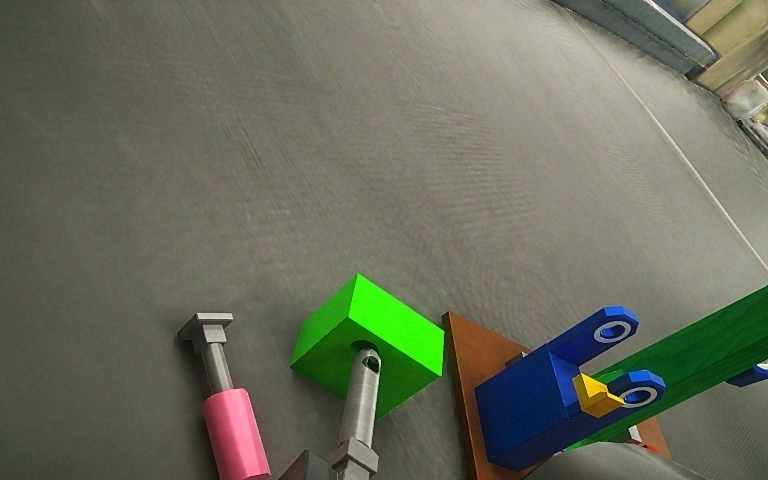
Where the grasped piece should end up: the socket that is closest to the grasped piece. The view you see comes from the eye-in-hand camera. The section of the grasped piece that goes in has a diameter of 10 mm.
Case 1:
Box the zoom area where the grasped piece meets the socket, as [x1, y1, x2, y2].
[310, 310, 440, 440]
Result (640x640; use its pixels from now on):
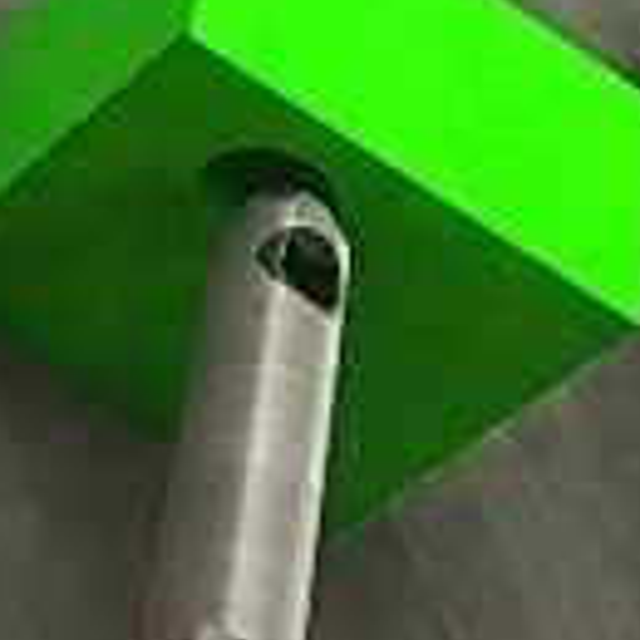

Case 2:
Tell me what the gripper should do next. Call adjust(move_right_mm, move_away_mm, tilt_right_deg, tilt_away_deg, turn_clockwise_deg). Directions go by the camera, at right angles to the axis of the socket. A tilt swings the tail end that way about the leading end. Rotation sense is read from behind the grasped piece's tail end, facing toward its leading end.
adjust(-1.8, -0.1, -1, 9, 0)
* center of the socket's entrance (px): x=264, y=201
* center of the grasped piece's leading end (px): x=285, y=224
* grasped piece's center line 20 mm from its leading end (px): x=257, y=409
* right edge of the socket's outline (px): x=338, y=214
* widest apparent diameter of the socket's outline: 150 px
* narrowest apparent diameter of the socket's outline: 101 px
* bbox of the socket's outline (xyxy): [190, 148, 339, 252]
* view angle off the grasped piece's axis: 39°
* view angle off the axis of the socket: 48°
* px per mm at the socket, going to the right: 13.6
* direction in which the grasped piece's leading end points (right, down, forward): [0.07, -0.48, 0.88]
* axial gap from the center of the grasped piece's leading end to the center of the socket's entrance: 0.18 cm
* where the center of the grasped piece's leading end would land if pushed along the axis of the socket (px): x=288, y=206
